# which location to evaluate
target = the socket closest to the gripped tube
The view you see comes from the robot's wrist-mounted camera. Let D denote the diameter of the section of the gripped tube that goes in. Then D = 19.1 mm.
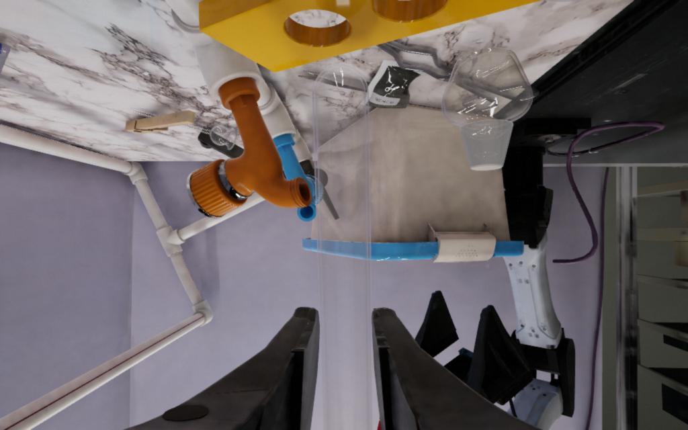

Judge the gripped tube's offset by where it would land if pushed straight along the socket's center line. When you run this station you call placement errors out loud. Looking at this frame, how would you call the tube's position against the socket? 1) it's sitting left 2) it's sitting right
2
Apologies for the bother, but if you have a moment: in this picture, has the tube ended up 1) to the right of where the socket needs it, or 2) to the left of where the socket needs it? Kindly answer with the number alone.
1
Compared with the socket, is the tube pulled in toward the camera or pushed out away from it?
Pushed out
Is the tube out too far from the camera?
Yes
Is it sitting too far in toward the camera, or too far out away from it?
Too far out away from it
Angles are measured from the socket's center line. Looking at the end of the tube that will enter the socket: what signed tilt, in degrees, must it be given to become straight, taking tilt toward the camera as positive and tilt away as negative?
-11°
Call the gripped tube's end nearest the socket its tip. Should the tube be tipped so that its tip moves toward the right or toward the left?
Its tip should move toward the right.
